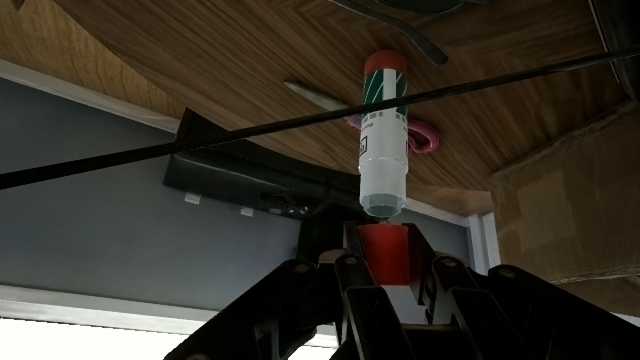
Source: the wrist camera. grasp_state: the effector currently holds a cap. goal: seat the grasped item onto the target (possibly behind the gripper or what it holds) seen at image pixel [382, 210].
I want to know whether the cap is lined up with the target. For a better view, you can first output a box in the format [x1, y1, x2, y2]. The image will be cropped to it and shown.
[290, 180, 440, 330]
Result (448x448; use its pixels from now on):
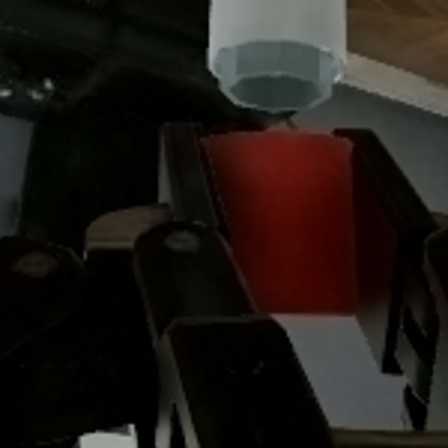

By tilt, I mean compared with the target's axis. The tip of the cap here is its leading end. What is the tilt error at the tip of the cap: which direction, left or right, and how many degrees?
Left, 3°

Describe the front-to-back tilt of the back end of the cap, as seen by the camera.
Leaning away from the camera

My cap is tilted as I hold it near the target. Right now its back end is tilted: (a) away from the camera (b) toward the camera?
a
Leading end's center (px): x=270, y=145
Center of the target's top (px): x=275, y=92
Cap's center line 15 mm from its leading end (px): x=273, y=239
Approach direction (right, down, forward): [0.11, -0.89, 0.45]
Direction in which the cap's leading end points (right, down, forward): [0.02, -0.95, 0.31]
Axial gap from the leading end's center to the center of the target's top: 10.4 mm
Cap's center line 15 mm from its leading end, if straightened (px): x=267, y=236
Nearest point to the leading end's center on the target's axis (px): x=273, y=150
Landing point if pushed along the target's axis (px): x=271, y=86
